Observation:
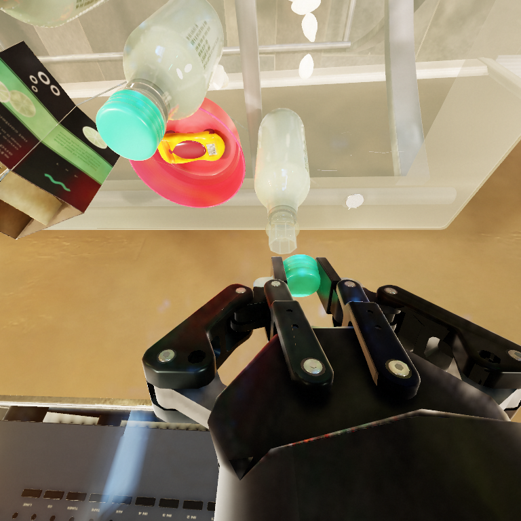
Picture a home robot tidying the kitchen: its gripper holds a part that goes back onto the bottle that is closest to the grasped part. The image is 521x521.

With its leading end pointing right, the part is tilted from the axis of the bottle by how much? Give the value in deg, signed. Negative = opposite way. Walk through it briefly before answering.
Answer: Leading end at (298, 267)
10 mm back along its center line: (300, 278)
If it were straight, that would be at (298, 279)
The difference has a component of 1.2 px right
At about 1.52 px/mm, that's 1.2 / 1.52 = 0.8 mm
Its rear end leans asin(0.8 / 10) = 5° that way, so its leading end points left
Answer: -5
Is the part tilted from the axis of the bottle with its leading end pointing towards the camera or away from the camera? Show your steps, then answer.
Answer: If it were straight, the part would be seen about 57° from end-on
It's seen about 48° from end-on
Its rear end leans 57 - 48 = 9° towards the camera, so its leading end points away from the camera
Answer: Away
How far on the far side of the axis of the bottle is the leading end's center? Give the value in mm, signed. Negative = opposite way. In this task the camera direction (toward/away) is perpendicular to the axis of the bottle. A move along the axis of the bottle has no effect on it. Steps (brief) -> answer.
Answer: Leading end at (298, 267), bottle at (282, 246)
Gap along the axis ≈ 15.3 mm
Pushed straight on, it lands at (297, 249)
Its miss has a component of 4.1 px away from the camera
Scale that way ≈ 0.86 px/mm
Offset = 4.1 / 0.86 = 4.8 mm
Answer: +4.8
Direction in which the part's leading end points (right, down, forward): [-0.02, -0.71, 0.70]
